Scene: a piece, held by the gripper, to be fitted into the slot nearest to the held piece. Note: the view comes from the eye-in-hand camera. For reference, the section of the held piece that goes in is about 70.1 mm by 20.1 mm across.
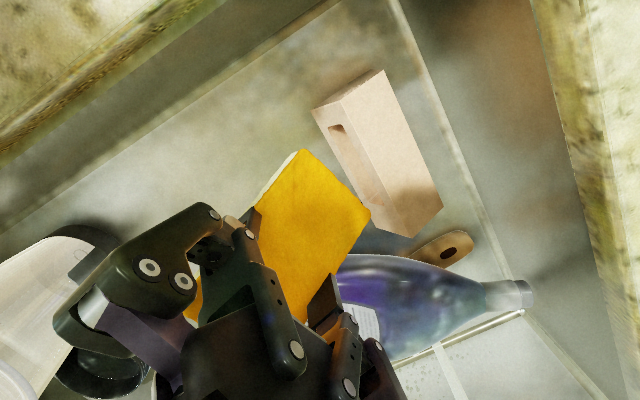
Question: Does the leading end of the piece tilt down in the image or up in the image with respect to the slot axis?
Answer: Up

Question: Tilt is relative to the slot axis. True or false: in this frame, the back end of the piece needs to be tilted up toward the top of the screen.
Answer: True

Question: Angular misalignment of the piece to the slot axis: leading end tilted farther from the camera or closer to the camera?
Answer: Farther

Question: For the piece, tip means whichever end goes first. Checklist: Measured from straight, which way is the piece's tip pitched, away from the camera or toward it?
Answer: The tip is pitched 2° away from the camera.

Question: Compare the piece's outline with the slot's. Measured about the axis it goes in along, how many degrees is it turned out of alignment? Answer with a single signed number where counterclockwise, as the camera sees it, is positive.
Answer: +5 degrees

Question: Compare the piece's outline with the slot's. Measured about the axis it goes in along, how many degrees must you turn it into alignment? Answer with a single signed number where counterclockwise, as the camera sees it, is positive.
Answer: -5 degrees

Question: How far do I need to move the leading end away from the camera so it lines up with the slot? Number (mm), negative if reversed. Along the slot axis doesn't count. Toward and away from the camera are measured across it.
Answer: +11

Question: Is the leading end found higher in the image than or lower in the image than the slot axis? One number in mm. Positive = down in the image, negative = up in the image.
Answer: -1
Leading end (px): [335, 182]
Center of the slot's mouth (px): [356, 167]
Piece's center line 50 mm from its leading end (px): [293, 241]
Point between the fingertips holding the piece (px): [285, 248]
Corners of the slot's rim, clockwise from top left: [326, 126], [341, 123], [385, 206], [368, 202]
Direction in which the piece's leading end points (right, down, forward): [0.55, -0.77, 0.33]
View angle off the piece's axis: 66°
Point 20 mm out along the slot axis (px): [337, 182]
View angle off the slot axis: 63°
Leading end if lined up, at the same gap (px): [331, 187]
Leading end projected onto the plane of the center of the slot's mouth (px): [360, 161]
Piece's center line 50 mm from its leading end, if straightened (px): [278, 227]
